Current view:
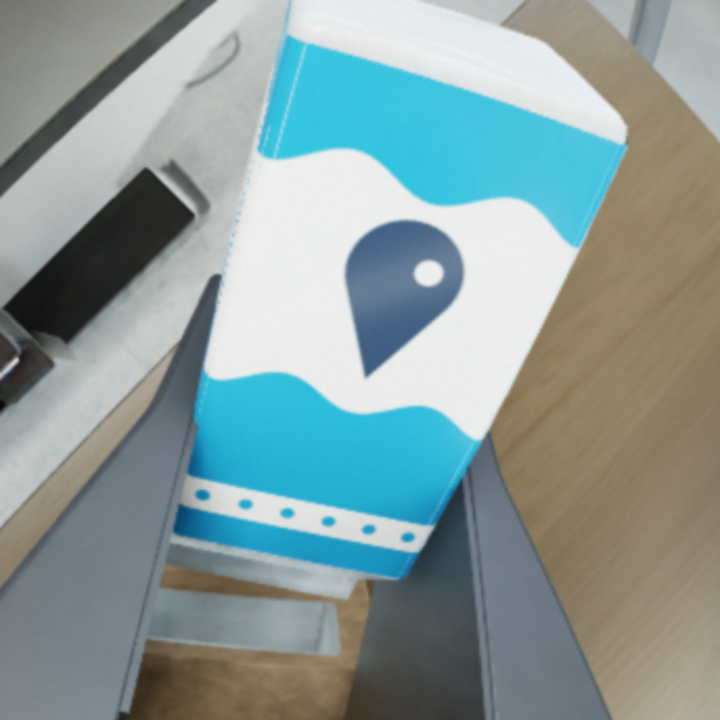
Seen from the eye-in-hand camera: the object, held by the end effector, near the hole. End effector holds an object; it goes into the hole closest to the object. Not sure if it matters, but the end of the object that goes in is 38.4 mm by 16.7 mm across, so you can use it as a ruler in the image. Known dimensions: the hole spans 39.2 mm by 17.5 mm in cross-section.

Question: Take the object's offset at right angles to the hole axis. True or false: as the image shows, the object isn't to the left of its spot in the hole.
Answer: True
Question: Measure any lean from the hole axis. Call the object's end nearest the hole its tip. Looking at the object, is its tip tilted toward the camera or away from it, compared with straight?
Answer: away
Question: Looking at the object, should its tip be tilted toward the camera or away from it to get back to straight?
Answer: toward
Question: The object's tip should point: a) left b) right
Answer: b
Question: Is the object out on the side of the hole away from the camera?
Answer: No
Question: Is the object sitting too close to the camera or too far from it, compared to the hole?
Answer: Too close
